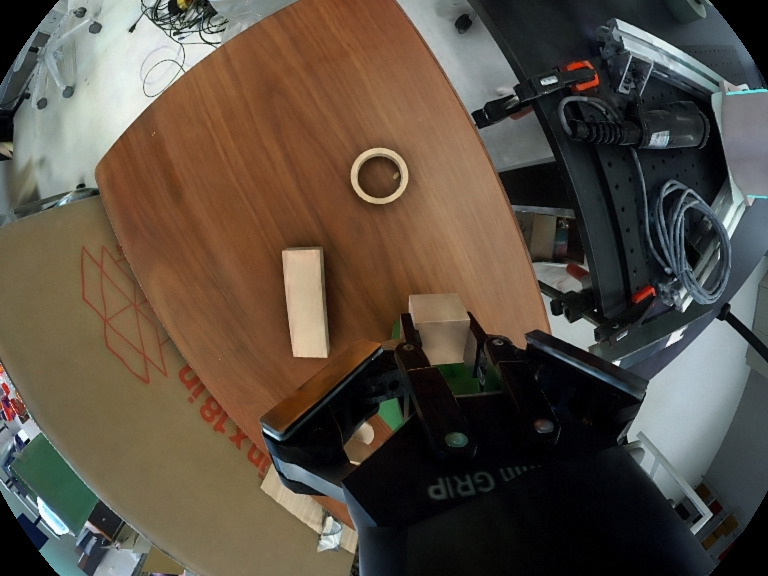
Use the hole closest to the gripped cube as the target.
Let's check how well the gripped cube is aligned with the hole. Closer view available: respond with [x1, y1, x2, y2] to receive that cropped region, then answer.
[360, 280, 500, 420]
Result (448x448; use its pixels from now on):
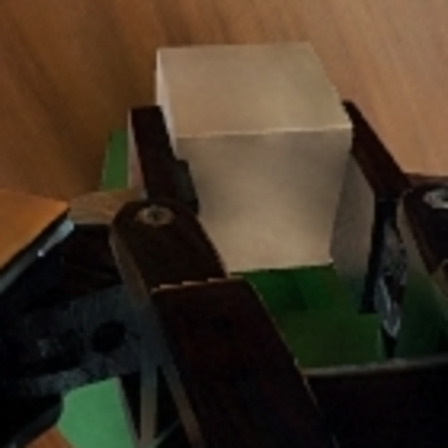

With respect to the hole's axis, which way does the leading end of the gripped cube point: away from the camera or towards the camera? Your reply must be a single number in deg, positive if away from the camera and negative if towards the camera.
+10

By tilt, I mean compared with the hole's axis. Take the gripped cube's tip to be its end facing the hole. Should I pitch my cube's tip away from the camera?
No.

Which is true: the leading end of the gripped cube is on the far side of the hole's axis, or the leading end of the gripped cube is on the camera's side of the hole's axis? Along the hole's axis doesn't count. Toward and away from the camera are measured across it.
camera's side

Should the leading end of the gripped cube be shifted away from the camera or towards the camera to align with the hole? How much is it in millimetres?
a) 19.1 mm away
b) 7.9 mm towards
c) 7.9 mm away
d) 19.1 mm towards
c

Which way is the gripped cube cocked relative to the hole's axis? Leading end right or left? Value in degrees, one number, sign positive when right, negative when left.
-1

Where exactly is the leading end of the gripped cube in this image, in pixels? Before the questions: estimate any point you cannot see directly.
(237, 219)

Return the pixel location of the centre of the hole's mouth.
(234, 266)

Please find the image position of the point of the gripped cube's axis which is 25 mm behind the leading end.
(248, 101)

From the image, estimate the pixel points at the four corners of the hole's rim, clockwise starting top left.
(144, 227), (296, 222), (335, 308), (159, 317)

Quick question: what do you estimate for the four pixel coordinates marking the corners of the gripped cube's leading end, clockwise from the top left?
(153, 176), (295, 169), (332, 266), (170, 277)

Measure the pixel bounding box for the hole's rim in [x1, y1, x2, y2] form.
[144, 222, 335, 317]

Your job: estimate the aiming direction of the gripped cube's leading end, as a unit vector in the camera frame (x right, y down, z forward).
[0.02, 0.89, 0.45]

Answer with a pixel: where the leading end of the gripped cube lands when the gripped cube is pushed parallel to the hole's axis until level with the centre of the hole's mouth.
(232, 287)
